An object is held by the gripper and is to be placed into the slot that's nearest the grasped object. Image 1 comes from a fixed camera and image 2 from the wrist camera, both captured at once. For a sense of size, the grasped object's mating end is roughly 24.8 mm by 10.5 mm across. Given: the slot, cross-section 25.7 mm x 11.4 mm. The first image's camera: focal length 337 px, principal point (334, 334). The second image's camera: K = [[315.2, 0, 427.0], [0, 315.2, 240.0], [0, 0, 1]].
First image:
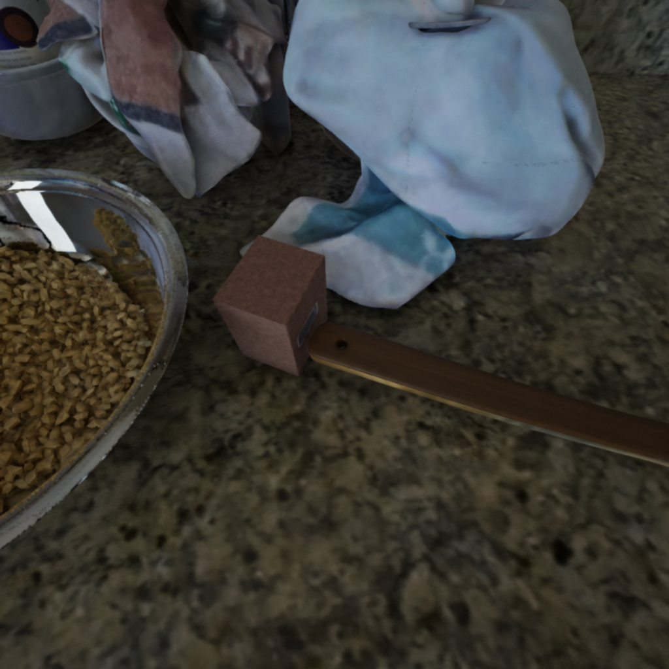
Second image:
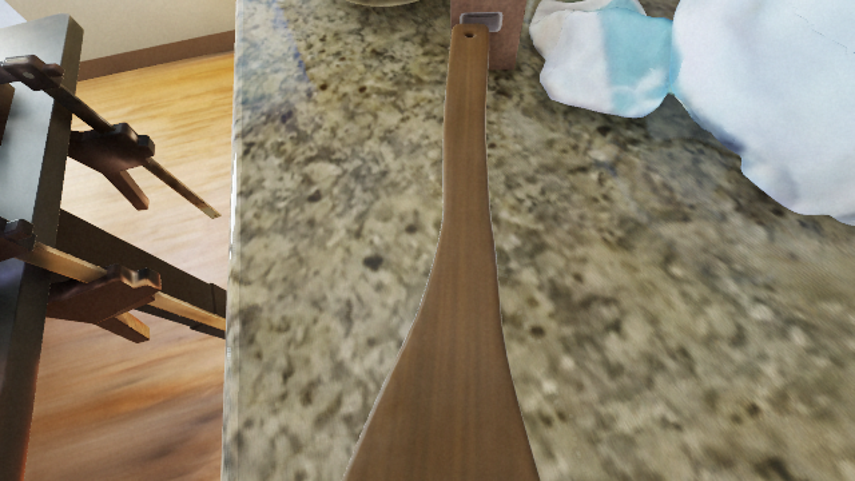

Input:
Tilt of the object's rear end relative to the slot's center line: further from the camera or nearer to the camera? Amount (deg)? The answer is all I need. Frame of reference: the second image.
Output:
6° nearer
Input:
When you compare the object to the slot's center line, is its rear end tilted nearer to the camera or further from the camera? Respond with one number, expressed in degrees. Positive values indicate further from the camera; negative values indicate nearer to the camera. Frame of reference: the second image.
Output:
-6
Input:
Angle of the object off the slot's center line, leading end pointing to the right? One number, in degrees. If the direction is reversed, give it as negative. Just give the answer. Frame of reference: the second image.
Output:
0
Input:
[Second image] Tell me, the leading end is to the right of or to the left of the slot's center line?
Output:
Left
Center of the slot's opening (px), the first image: (308, 324)
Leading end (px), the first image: (312, 338)
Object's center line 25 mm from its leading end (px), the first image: (351, 351)
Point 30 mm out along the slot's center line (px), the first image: (354, 341)
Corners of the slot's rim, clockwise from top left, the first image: (316, 302), (317, 313), (299, 346), (298, 337)
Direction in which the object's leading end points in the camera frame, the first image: [-0.91, -0.28, 0.29]
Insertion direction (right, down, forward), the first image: [-0.93, -0.33, 0.19]
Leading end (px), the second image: (470, 30)
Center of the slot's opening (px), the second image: (480, 22)
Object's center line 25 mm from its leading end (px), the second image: (469, 47)
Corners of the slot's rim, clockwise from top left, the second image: (462, 14), (500, 12), (498, 30), (461, 31)
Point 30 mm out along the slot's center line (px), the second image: (481, 49)
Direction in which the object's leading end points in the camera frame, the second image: [0.09, -0.83, 0.55]
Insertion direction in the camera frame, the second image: [0.07, -0.89, 0.46]
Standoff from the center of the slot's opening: 6.0 mm
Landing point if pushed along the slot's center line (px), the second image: (470, 25)
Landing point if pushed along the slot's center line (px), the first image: (303, 335)
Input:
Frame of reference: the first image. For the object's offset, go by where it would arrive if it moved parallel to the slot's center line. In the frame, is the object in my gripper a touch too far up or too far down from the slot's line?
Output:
down
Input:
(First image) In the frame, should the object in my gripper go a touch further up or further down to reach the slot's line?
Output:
up
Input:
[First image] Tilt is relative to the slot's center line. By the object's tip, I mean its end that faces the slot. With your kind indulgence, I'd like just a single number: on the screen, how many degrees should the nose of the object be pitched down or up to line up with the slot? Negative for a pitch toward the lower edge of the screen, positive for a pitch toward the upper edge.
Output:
+2°
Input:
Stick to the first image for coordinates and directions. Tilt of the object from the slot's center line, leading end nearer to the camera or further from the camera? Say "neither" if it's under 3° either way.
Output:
Further
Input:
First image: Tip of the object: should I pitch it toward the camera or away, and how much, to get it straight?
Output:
Toward, 6°
